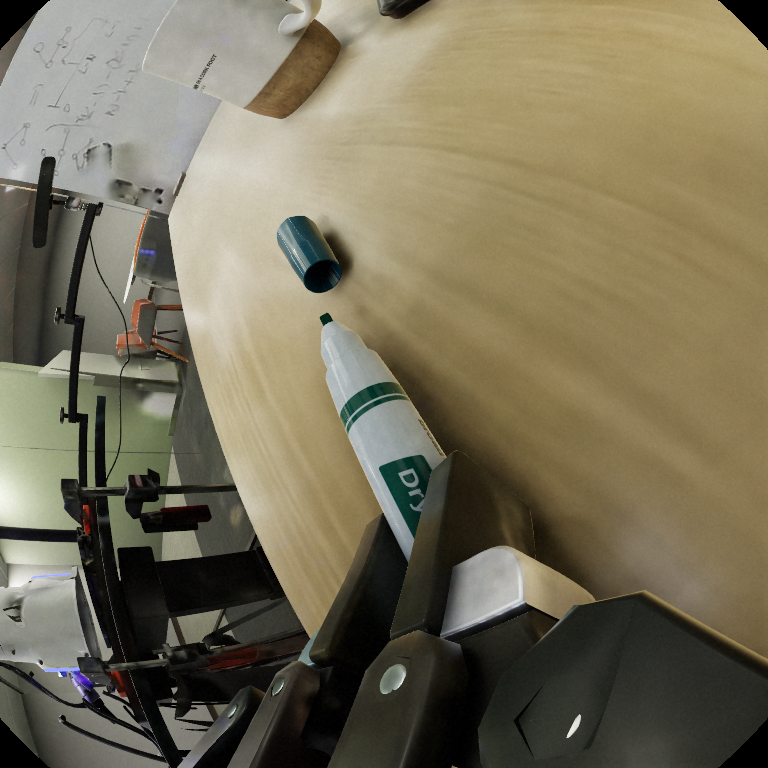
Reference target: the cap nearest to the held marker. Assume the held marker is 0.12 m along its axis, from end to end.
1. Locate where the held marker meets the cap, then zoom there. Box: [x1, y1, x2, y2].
[230, 240, 410, 420]
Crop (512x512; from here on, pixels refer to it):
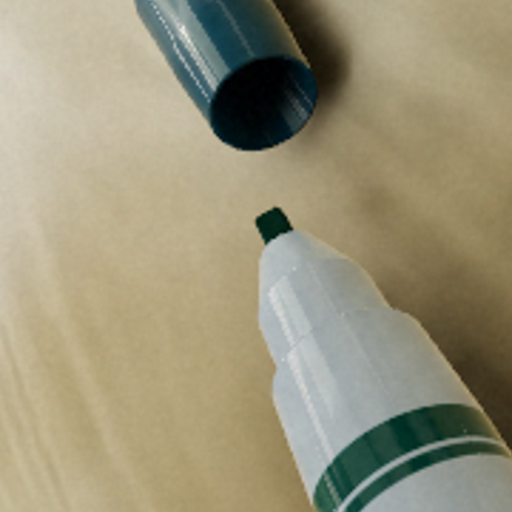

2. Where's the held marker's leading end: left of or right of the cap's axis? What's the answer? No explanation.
Left

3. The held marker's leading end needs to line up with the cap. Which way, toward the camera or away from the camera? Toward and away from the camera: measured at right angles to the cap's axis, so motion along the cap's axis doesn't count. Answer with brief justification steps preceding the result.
Leading end at [269, 216], cap at [264, 104]
Gap along the axis ≈ 15.8 mm
Pushed straight in, it lands at [227, 138]
Its miss has a component of 11.7 px away from the camera
Scale that way ≈ 6.45 px/mm
Offset = 11.7 / 6.45 = 1.8 mm
Final answer: Toward
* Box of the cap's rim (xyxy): [212, 57, 314, 148]
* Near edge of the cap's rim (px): [243, 65]
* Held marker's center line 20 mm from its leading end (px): [335, 340]
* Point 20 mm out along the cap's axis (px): [324, 202]
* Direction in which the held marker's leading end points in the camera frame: [-0.43, -0.72, 0.54]
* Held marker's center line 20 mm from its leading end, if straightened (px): [337, 341]
